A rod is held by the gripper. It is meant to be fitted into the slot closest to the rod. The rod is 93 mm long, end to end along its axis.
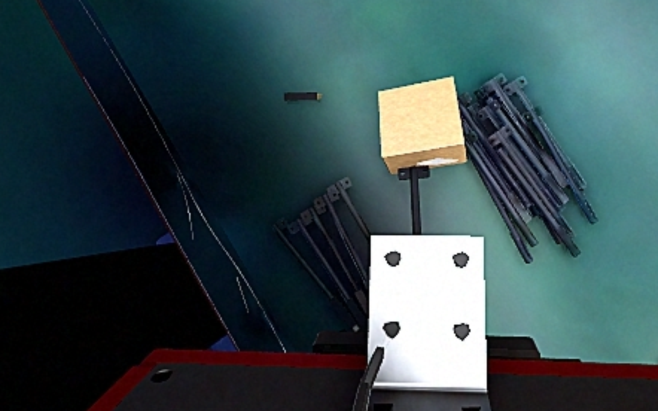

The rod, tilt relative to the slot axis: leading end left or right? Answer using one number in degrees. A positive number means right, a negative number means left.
1.8

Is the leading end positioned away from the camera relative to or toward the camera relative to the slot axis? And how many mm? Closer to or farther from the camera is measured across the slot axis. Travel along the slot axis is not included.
1.1 mm away

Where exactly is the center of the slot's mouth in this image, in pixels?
[437, 161]

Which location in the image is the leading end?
[413, 167]

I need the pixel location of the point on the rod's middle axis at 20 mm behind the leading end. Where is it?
[415, 198]

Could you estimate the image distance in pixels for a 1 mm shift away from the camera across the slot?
0.9

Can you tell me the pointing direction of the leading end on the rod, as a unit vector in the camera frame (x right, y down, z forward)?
[-0.02, -0.88, 0.48]

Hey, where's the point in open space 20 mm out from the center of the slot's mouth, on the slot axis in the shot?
[441, 193]

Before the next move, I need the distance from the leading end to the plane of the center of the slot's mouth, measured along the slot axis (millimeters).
1.2

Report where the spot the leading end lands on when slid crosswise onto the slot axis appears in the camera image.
[437, 163]

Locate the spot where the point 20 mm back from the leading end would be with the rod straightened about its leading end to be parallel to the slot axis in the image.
[416, 198]

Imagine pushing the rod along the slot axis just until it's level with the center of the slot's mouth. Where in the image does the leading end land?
[413, 165]
